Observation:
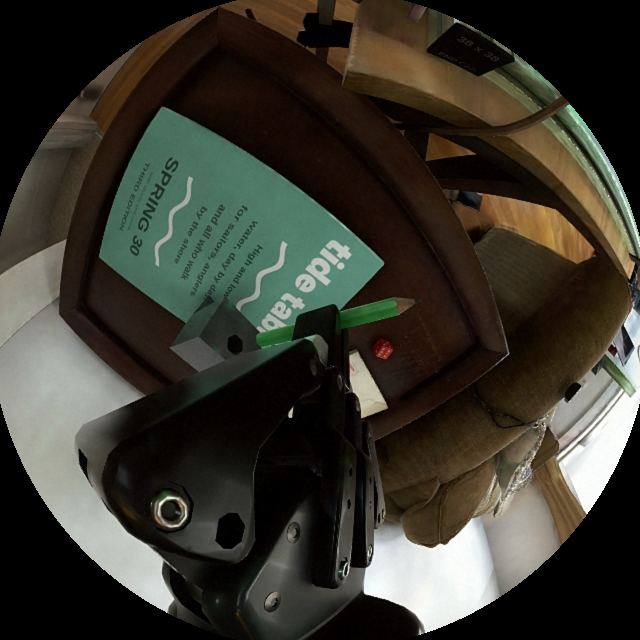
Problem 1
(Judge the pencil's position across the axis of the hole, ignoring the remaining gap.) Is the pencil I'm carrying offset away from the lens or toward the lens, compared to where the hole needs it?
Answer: It's offset away from the lens.

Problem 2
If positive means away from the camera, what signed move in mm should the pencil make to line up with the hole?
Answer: -8.9 mm

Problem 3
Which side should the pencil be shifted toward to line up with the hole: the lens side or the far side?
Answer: the lens side

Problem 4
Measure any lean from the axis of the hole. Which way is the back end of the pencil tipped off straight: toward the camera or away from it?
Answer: The back end is tipped away from the camera.

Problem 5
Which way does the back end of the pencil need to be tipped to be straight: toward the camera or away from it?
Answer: The back end needs to be tipped toward the camera.
